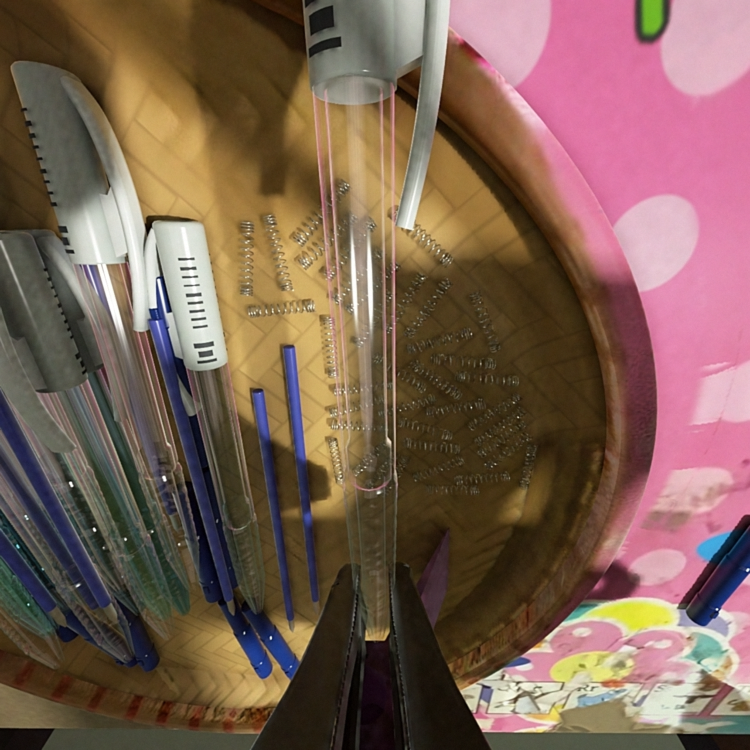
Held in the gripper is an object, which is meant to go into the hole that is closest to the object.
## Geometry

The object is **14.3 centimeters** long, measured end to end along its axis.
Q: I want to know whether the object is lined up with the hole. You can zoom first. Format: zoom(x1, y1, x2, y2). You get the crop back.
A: zoom(280, 520, 500, 740)
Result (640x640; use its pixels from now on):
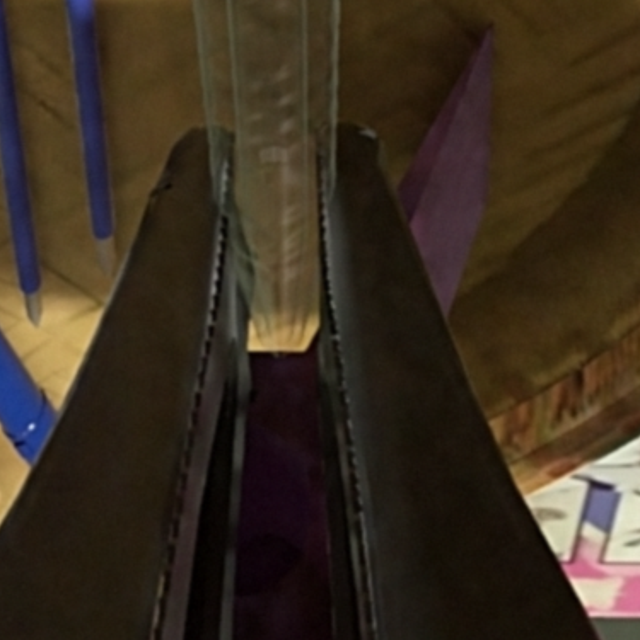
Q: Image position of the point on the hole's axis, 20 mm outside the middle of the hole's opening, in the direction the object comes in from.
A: (222, 372)
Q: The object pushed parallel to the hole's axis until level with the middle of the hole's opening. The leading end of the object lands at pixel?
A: (286, 374)
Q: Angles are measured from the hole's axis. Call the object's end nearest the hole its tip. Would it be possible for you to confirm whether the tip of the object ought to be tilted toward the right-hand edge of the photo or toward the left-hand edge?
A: It ought to be tilted toward the right-hand edge.
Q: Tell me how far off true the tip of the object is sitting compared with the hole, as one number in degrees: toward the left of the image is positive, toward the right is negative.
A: 3°
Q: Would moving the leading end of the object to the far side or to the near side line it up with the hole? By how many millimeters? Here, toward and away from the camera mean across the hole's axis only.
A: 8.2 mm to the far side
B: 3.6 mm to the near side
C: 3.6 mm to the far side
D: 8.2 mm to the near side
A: D
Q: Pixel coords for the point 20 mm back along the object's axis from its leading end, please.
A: (275, 180)
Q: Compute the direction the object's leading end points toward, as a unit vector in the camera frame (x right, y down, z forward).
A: [0.02, 0.91, 0.41]
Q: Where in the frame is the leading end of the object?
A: (280, 331)
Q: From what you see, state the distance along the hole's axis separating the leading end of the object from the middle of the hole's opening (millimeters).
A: 7.0
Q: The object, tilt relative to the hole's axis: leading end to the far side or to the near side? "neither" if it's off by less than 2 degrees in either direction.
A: neither
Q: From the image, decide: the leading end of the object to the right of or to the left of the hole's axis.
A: right
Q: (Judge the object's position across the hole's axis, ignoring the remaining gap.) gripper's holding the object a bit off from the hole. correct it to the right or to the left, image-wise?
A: to the left
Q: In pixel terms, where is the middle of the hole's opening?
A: (246, 505)
